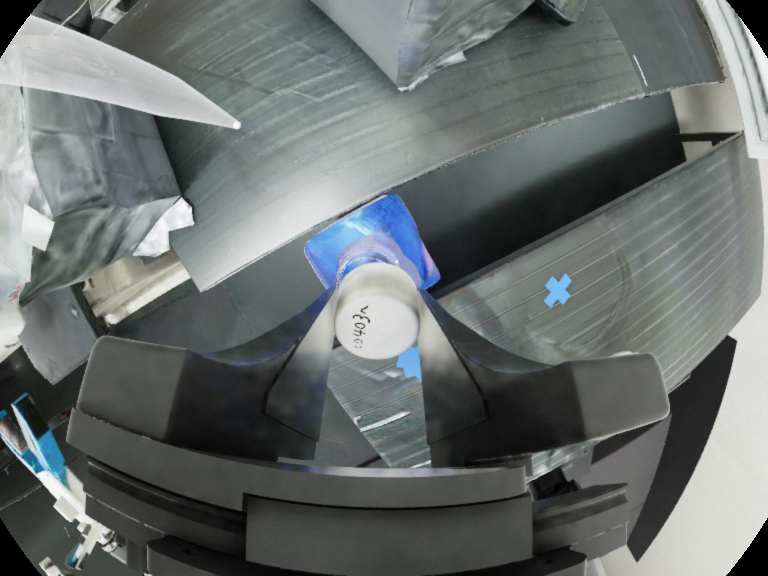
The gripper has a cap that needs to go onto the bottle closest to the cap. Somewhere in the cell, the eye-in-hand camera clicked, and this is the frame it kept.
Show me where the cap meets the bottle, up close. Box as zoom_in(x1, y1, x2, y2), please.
zoom_in(330, 220, 460, 350)
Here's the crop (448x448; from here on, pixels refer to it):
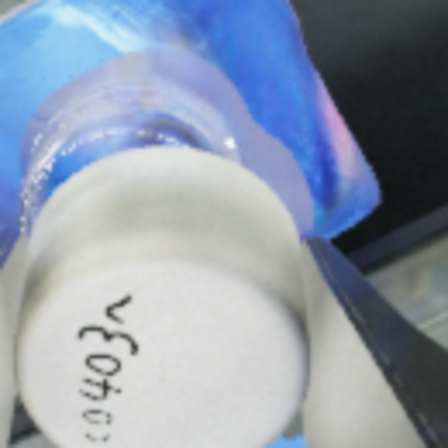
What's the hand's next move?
Tilt the cap's rear end 14° to the near side, pivoting on its leading end. Shift the cap 6.0 mm left and 3.4 mm to the near side. Then guide it straight on.
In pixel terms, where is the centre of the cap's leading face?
(164, 268)
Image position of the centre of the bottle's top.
(125, 233)
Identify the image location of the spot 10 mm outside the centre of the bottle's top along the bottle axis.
(123, 254)
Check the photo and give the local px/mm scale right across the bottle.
6.6
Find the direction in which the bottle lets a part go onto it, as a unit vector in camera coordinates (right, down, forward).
[-0.03, -0.30, 0.95]
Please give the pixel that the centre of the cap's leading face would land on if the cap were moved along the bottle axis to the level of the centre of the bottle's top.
(164, 255)
